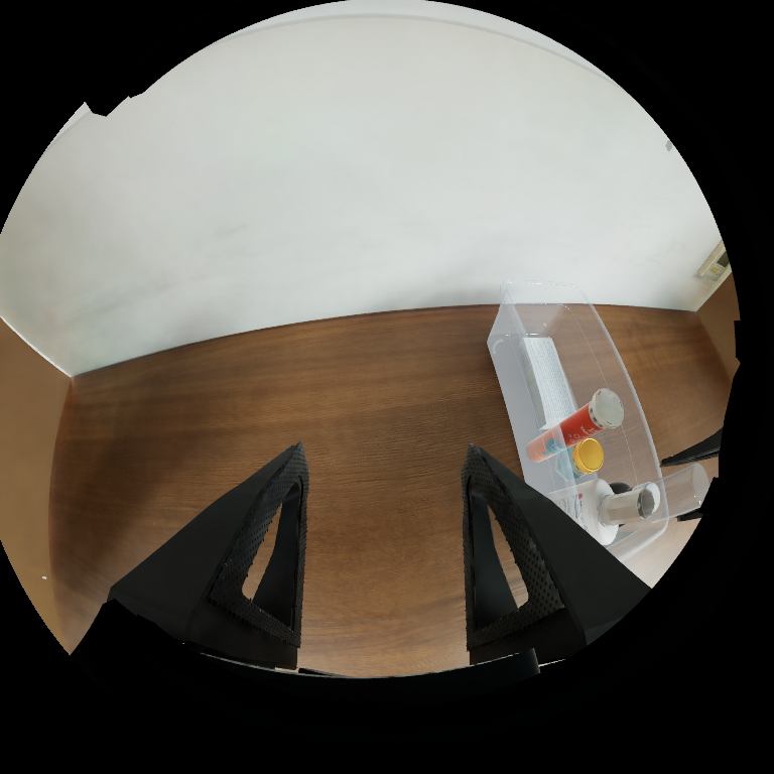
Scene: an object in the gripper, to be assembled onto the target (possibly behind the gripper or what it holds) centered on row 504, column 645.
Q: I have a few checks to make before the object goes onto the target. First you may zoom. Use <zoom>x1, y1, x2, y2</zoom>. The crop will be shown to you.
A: <zoom>630, 430, 740, 540</zoom>
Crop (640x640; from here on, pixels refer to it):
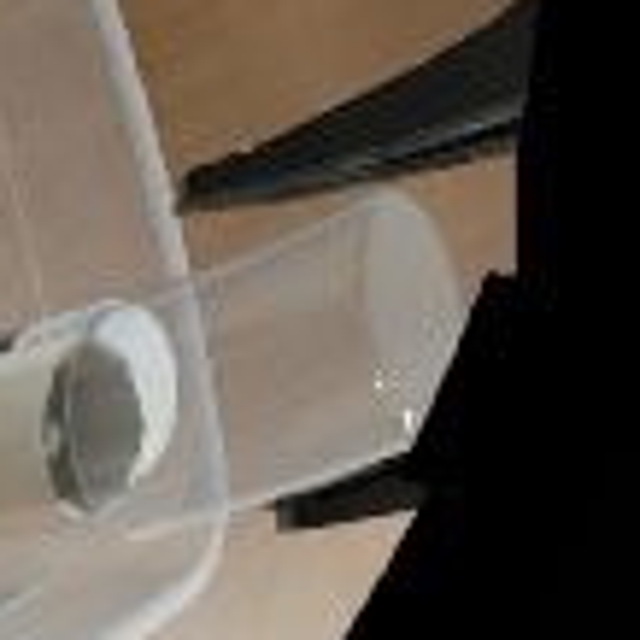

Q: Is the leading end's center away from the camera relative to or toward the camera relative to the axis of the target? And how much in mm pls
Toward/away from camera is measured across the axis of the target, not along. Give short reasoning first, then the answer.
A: Leading end at [132, 421], target at [91, 429]
Gap along the axis ≈ 5.7 mm
Pushed straight on, it lands at [101, 428]
Its miss has a component of 10.7 px away from the camera
Scale that way ≈ 4.39 px/mm
Offset = 10.7 / 4.39 = 2.4 mm
So: Away, 2.4 mm

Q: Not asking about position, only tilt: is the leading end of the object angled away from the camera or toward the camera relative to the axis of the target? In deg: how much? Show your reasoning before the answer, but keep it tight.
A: If it were straight, the object would be seen about 52° from end-on
It's seen about 56° from end-on
Its back end leans 56 - 52 = 4° away from the camera, so its leading end points toward the camera
So: Toward, 4°

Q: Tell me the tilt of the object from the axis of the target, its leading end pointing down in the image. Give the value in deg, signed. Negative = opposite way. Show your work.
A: Leading end at [132, 421]
30 mm back along its center line: [310, 355]
If it were straight, that would be at [306, 379]
The difference has a component of 22.5 px up in the image
At about 8.4 px/mm, that's 22.5 / 8.4 = 2.7 mm
Its back end leans asin(2.7 / 30) = 5° that way, so its leading end points down in the image
So: 5
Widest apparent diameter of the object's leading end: 237 px
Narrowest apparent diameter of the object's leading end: 125 px
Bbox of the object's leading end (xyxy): [66, 304, 192, 541]
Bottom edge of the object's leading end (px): [145, 540]
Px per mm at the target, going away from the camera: 4.4
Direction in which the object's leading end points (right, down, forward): [-0.08, 0.51, 0.85]
